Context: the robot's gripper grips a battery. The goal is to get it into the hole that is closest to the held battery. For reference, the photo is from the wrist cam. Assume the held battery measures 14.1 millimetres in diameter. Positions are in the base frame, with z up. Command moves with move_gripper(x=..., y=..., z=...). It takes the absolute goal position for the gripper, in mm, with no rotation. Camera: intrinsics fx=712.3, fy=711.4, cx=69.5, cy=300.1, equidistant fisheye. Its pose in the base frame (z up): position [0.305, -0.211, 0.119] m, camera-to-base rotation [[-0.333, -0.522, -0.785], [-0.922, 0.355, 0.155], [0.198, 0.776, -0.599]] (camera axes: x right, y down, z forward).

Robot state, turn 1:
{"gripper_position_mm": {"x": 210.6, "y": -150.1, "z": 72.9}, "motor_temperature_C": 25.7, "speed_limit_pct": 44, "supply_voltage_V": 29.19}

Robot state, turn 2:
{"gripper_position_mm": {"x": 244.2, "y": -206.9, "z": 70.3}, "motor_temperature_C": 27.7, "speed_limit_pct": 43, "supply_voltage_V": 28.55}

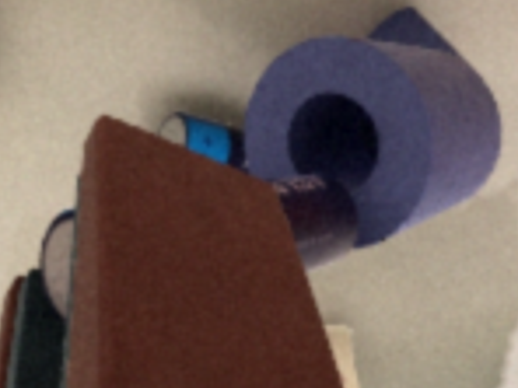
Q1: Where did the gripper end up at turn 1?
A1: {"x": 210.6, "y": -150.1, "z": 72.9}
